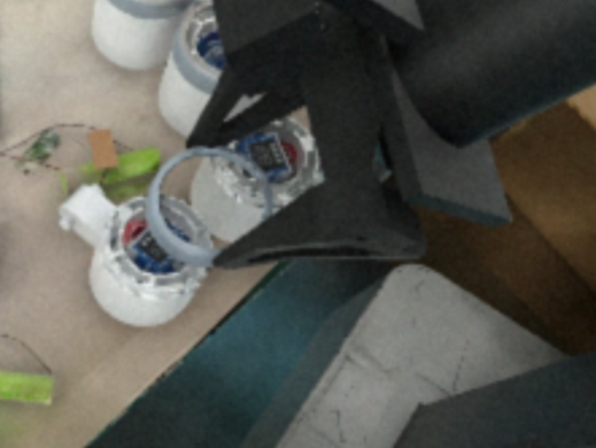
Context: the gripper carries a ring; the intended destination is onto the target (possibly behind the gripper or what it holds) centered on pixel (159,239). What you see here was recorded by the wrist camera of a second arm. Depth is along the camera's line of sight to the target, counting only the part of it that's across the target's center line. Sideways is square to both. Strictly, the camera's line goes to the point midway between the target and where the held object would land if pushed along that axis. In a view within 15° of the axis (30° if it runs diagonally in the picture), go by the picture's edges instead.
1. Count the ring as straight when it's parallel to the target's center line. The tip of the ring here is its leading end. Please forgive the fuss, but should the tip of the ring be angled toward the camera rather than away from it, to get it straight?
Yes
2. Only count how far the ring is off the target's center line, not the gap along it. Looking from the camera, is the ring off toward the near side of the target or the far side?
Far side
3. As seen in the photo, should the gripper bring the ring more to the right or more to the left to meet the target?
It should bring it more to the left.
